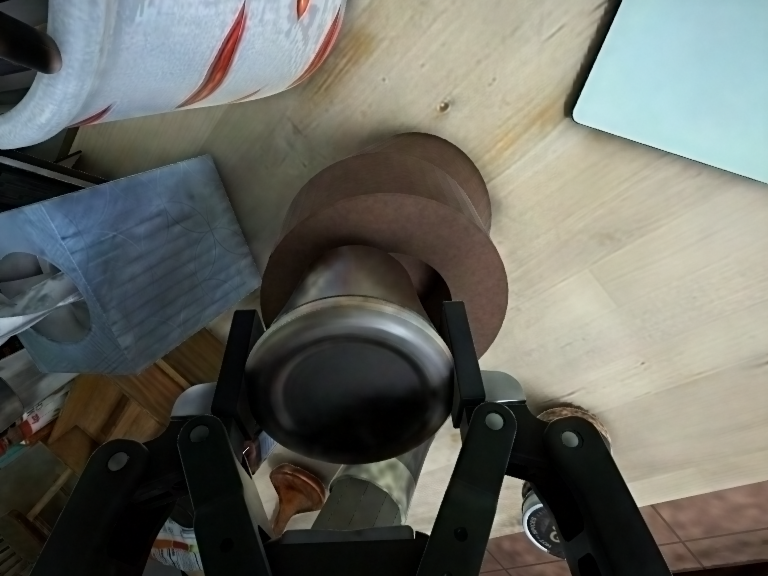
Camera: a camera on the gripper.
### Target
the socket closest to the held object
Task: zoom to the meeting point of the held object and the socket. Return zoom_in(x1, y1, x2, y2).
zoom_in(180, 160, 560, 540)
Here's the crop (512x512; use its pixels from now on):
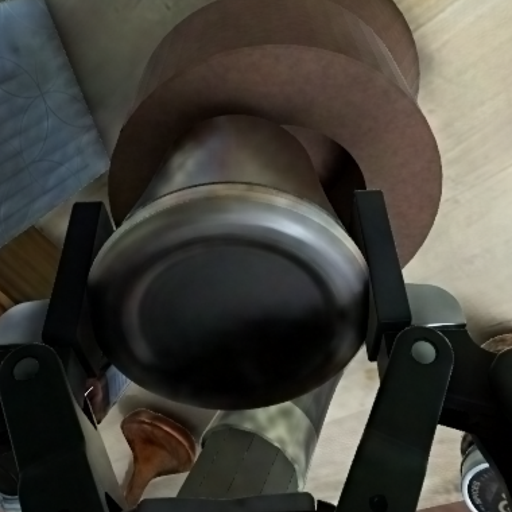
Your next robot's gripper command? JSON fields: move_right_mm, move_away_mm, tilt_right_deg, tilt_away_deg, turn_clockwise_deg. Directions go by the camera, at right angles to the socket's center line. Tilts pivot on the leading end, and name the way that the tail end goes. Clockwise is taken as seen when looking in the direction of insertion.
{"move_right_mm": 12.7, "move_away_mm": 16.8, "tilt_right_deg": 0, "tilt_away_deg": 3, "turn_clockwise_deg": 0}
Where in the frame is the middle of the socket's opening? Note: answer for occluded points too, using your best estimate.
x=276, y=204
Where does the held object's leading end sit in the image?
x=237, y=184
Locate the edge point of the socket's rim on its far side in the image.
x=277, y=272
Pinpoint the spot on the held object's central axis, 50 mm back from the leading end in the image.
x=233, y=291
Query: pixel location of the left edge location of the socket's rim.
x=186, y=206
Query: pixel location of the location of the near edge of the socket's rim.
x=276, y=123
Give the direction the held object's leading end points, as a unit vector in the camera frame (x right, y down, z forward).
[-0.03, -0.50, 0.87]
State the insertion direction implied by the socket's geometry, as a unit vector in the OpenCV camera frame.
[-0.04, -0.54, 0.84]
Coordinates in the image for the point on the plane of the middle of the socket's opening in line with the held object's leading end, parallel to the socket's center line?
x=238, y=163
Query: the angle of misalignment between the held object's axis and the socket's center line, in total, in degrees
3°
